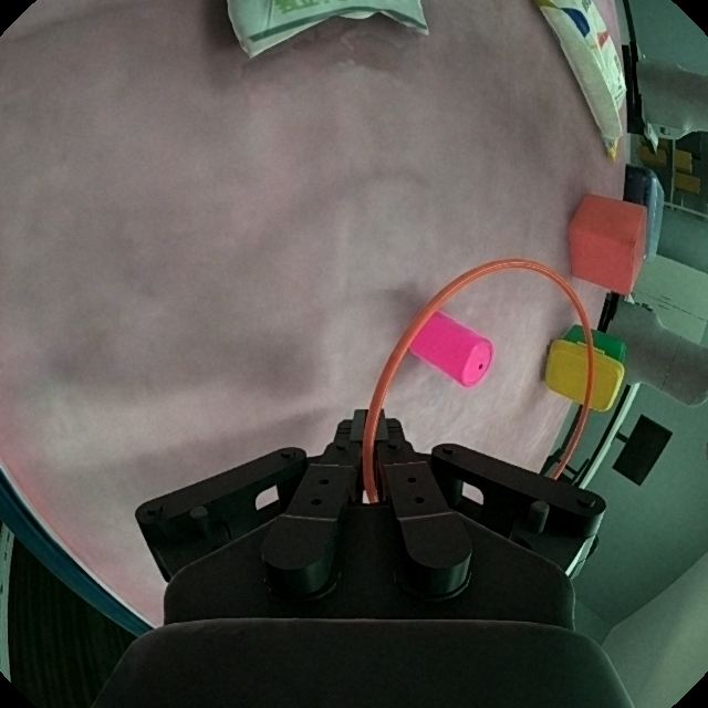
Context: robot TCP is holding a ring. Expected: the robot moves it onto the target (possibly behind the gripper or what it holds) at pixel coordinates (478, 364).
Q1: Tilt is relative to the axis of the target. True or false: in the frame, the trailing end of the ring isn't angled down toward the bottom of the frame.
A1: True

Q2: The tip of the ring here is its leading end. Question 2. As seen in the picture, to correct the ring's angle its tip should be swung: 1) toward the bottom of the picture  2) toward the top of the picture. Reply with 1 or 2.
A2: 2

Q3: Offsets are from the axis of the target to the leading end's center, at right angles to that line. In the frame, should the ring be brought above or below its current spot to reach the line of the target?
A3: Above

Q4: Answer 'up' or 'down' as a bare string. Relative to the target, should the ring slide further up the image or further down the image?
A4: up

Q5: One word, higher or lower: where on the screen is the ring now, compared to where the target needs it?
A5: lower

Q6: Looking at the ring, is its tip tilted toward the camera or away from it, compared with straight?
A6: away

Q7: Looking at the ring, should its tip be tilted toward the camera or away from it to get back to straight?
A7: toward

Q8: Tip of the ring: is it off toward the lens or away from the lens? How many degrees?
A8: Away from the lens, 18.4°

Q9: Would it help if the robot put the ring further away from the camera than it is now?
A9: Yes

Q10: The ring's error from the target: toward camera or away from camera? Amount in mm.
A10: Toward camera, 5.4 mm.
